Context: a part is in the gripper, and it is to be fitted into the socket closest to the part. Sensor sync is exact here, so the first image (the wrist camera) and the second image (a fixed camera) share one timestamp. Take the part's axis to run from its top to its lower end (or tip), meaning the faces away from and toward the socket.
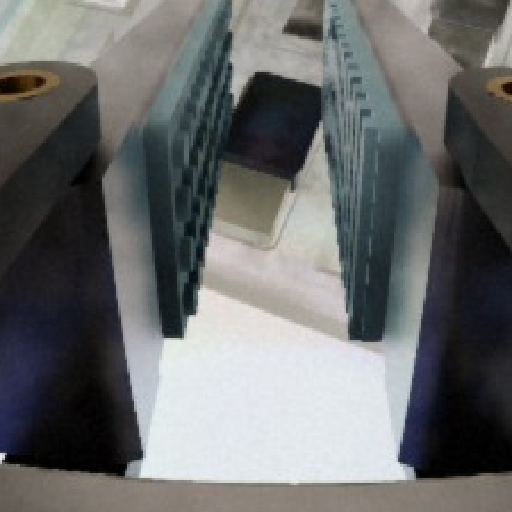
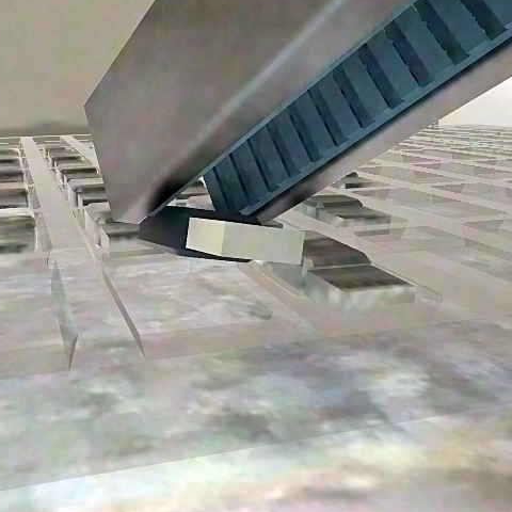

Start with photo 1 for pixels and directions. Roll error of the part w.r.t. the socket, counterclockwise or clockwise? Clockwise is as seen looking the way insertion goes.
Counterclockwise
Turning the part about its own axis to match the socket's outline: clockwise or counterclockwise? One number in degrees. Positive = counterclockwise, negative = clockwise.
-6
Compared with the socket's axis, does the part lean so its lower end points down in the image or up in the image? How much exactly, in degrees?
6 degrees down
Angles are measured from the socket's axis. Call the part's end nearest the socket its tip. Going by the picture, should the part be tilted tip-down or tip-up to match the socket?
tip-up
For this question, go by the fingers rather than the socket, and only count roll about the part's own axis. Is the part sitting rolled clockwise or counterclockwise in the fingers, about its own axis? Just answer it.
Clockwise
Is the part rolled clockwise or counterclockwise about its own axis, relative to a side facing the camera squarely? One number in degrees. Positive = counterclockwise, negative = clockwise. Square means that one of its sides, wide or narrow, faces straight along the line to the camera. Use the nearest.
-22
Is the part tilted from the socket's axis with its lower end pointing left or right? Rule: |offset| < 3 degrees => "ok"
Left
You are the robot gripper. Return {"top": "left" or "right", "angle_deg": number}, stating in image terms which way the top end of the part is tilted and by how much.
{"top": "right", "angle_deg": 14}
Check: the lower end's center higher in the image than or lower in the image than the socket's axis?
Lower
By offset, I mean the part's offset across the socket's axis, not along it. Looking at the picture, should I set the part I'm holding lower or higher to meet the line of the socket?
higher
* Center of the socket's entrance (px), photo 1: (260, 149)
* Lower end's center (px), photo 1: (264, 165)
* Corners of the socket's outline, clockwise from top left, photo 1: (251, 59), (344, 81), (270, 253), (174, 218)
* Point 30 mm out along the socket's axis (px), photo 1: (201, 63)
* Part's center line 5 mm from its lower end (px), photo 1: (264, 150)
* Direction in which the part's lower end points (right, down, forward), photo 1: [-0.01, 0.52, 0.85]
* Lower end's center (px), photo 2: (206, 257)
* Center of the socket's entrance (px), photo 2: (171, 280)
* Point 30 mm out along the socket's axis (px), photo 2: (172, 91)
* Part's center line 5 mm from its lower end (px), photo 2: (211, 225)
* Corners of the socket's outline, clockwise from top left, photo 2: (95, 253), (192, 245), (279, 318), (139, 334)
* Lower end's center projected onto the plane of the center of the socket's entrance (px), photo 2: (206, 286)
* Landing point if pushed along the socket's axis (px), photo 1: (272, 176)
